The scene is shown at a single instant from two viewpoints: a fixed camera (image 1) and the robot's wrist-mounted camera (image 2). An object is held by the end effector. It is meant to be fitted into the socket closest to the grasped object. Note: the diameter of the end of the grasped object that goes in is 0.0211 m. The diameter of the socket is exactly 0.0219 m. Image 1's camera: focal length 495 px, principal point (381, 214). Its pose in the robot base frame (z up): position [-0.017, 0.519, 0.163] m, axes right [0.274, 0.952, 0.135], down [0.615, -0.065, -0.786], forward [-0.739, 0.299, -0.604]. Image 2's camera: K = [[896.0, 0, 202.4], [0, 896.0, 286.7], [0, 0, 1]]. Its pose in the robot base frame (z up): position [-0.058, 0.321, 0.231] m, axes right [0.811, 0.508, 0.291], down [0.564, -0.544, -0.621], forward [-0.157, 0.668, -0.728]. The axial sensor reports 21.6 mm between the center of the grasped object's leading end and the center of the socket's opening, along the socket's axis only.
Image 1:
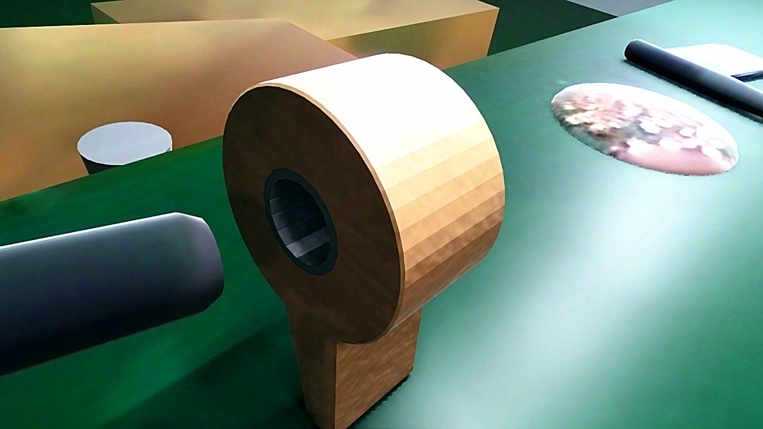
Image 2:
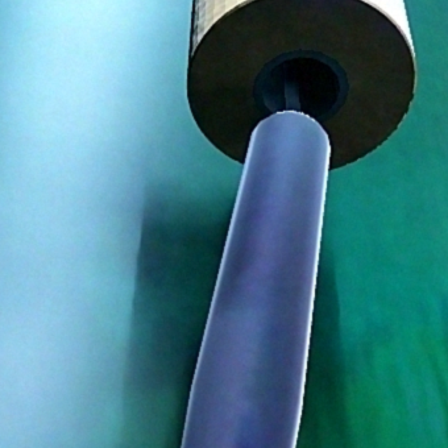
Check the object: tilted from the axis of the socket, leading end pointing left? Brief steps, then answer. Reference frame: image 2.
Leading end at (290, 139)
50 mm back along its center line: (270, 255)
If it were straight, that would be at (298, 279)
The difference has a component of 25.3 px left
At about 4.38 px/mm, that's 25.3 / 4.38 = 5.8 mm
Its rear end leans asin(5.8 / 50) = 7° that way, so its leading end points right
Answer: no
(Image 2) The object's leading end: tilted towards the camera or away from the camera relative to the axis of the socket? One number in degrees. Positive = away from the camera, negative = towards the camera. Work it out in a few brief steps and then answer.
If it were straight, the object would be seen about 40° from end-on
It's seen about 32° from end-on
Its rear end leans 40 - 32 = 8° towards the camera, so its leading end points away from the camera
Answer: 8
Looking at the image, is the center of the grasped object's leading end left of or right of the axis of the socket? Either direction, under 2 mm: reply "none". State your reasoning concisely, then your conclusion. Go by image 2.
Leading end at (290, 139), socket at (300, 90)
Gap along the axis ≈ 21.6 mm
Pushed straight in, it lands at (288, 90)
Its miss has a component of 12.4 px left
Scale that way ≈ 3.54 px/mm
Offset = 12.4 / 3.54 = 3.5 mm
Answer: left
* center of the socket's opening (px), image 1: (298, 223)
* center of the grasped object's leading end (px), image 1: (207, 258)
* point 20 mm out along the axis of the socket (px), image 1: (222, 259)
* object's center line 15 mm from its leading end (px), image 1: (130, 277)
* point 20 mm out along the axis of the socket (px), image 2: (303, 135)
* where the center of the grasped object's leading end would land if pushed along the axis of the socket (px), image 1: (289, 219)
